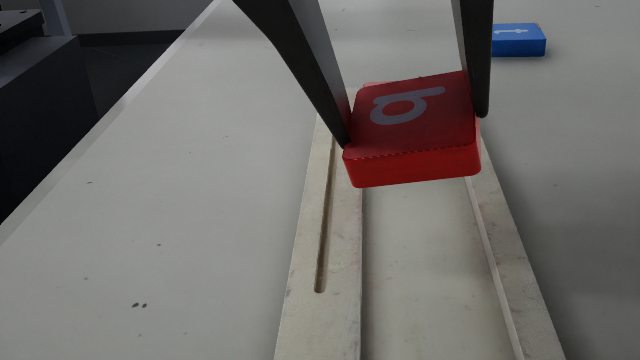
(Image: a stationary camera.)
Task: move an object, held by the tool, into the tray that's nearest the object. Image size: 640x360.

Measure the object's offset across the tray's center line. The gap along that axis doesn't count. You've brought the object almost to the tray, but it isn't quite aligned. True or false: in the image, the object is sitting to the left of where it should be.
True

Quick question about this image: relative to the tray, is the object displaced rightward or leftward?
It's displaced leftward.

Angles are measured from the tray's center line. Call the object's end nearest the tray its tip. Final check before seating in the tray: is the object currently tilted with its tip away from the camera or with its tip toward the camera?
It is tilted with its tip 12° away from the camera.

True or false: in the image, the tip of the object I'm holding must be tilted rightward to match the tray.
False

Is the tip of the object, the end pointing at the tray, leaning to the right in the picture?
Yes

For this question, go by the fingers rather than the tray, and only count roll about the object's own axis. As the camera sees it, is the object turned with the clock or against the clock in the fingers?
with

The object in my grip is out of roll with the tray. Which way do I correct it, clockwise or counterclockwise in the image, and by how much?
Counterclockwise, by 9°.
